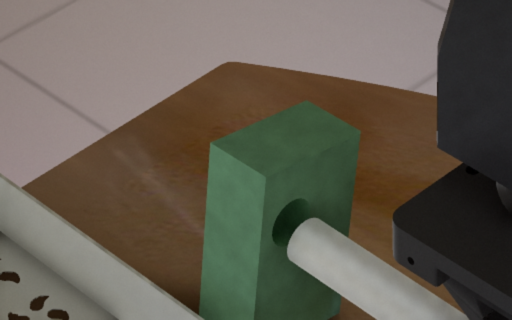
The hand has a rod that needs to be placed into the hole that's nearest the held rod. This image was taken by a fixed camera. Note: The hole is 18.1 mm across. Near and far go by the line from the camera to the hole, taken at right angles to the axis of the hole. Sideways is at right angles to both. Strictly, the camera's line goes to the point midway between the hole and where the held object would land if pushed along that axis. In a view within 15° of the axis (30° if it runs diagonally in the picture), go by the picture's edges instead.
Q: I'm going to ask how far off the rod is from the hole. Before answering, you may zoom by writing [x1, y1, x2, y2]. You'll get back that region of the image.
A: [250, 100, 470, 320]
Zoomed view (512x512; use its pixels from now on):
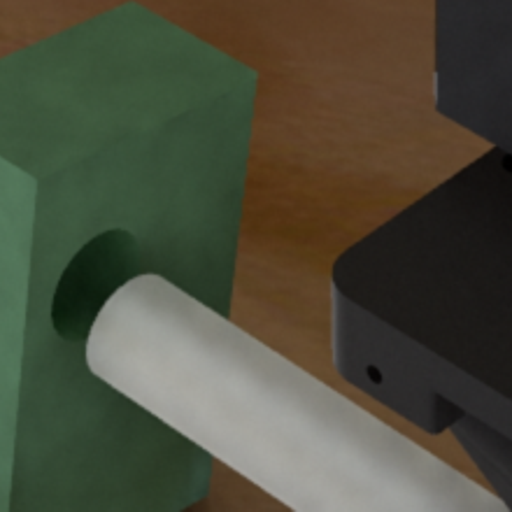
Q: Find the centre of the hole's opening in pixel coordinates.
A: (96, 285)
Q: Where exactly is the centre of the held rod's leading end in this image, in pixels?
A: (128, 326)
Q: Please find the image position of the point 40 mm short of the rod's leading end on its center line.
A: (328, 459)
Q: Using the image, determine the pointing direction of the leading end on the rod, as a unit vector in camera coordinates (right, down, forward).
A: [-0.69, -0.44, 0.58]
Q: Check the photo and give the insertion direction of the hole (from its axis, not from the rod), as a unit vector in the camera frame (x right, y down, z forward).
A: [-0.69, -0.42, 0.58]
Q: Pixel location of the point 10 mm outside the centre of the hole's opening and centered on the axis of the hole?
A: (145, 316)
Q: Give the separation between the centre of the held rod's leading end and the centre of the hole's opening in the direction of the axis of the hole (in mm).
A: 4.2 mm
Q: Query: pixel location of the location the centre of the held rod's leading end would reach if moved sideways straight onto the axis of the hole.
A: (117, 298)
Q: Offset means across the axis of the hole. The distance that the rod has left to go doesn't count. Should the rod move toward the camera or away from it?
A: toward
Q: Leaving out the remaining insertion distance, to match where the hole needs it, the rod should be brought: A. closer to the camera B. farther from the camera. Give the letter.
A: A
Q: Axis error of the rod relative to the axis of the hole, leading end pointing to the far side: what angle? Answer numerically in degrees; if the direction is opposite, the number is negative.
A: 0
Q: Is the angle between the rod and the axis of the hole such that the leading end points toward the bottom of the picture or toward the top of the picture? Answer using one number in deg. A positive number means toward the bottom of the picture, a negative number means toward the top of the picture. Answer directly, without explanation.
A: -1
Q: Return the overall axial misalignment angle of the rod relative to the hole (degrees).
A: 1°
